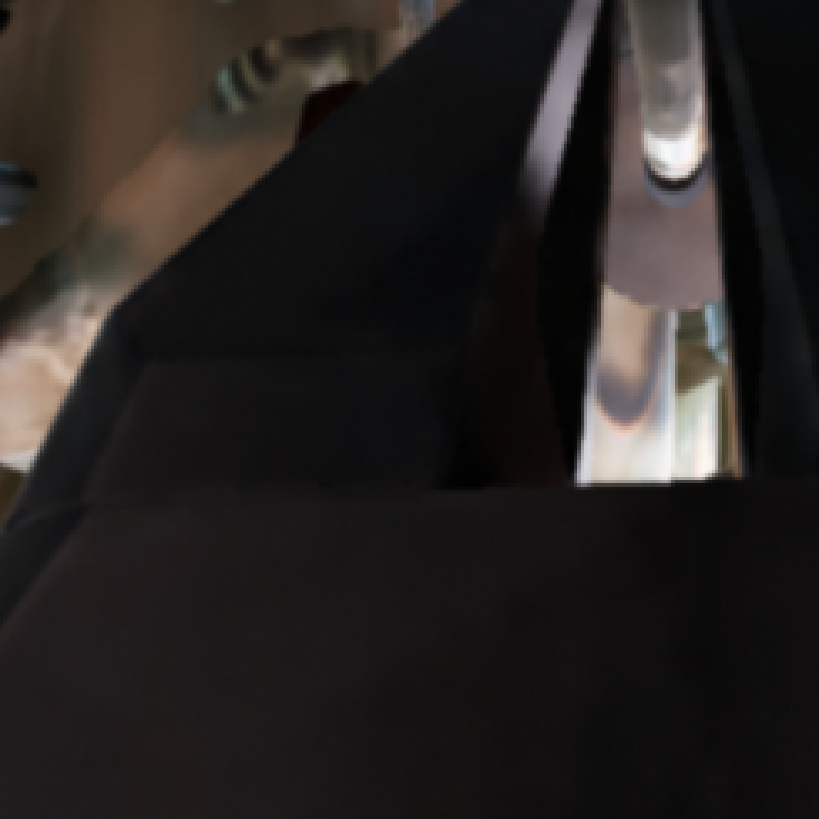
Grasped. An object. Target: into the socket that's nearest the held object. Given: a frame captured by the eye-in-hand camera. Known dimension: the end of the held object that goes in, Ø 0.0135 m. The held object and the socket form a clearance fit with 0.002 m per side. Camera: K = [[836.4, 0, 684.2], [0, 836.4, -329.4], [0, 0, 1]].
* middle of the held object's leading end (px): x=674, y=147
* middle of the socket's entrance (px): x=676, y=167
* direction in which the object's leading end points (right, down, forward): [0.01, 0.69, 0.73]
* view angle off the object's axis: 13.7°
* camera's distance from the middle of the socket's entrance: 25.2 cm
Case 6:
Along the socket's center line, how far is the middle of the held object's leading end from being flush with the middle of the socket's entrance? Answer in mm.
Can't tell exactly from nearly end-on: probably 9 to 35 mm. A side view would help.
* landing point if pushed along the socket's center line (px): x=671, y=136
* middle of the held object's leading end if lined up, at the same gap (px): x=679, y=183
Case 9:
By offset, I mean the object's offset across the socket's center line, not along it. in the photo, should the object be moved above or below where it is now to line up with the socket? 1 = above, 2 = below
2
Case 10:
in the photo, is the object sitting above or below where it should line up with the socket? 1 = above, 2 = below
1
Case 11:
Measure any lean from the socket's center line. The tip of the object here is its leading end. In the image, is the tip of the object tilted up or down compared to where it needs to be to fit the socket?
down
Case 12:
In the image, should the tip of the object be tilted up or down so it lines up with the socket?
up
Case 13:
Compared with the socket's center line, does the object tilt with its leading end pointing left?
no
